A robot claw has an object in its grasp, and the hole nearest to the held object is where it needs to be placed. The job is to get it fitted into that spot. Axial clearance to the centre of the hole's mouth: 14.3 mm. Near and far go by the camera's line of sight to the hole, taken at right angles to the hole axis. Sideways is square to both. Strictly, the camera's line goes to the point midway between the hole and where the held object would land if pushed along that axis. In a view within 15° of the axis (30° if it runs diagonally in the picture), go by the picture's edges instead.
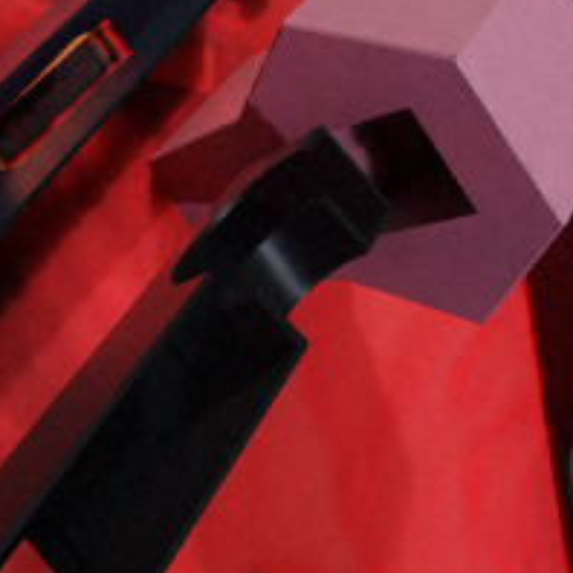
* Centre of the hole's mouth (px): (383, 176)
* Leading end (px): (314, 190)
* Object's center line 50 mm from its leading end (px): (174, 382)
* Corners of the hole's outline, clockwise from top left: (294, 142), (408, 107), (478, 213), (359, 239)
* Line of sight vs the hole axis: 48°
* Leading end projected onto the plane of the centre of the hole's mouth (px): (347, 147)
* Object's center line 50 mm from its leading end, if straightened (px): (169, 378)

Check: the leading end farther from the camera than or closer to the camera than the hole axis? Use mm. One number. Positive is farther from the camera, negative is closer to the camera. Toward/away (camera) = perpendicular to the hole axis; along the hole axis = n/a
0

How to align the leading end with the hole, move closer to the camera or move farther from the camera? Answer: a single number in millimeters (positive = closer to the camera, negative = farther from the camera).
0

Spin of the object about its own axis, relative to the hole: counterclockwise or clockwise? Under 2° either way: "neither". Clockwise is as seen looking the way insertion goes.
Counterclockwise

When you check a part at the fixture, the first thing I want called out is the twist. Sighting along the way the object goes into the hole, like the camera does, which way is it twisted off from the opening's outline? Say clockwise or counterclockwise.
counterclockwise

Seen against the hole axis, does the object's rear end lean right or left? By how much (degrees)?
Right, 1°

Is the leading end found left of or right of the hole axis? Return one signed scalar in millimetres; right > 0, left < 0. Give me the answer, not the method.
-9

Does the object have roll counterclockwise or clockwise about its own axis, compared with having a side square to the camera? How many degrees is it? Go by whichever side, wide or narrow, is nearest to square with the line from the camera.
Clockwise, 16°
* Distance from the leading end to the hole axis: 9 mm
